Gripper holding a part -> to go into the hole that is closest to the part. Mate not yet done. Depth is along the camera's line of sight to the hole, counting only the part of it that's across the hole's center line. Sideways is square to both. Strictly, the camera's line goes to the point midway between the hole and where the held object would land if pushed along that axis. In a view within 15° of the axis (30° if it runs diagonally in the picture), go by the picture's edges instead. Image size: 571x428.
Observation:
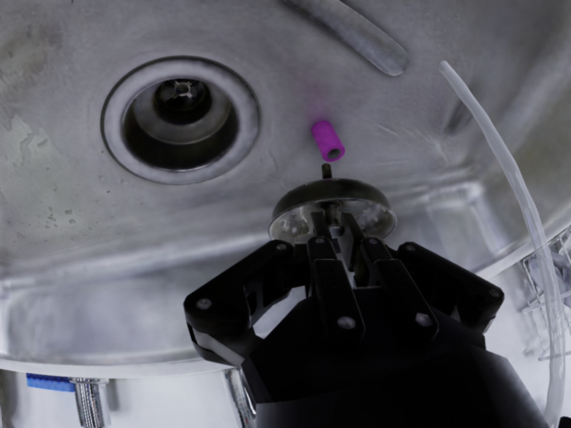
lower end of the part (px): (325, 165)
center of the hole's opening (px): (333, 153)
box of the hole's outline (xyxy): [327, 149, 339, 157]
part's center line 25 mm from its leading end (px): (329, 195)
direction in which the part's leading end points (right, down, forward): [-0.01, -0.88, 0.47]
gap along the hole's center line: 4.1 mm
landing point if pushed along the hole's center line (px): (324, 161)
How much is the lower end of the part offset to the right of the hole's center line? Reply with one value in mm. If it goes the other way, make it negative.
-8.8
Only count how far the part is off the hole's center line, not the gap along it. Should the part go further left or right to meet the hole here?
right
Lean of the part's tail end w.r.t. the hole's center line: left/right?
left
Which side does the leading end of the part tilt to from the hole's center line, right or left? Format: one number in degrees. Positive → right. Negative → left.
14
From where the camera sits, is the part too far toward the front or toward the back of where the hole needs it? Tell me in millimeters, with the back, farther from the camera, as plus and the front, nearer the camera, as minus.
+3.3 mm
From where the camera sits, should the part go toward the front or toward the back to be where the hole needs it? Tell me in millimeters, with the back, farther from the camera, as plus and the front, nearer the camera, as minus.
-3.3 mm
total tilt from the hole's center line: 14°
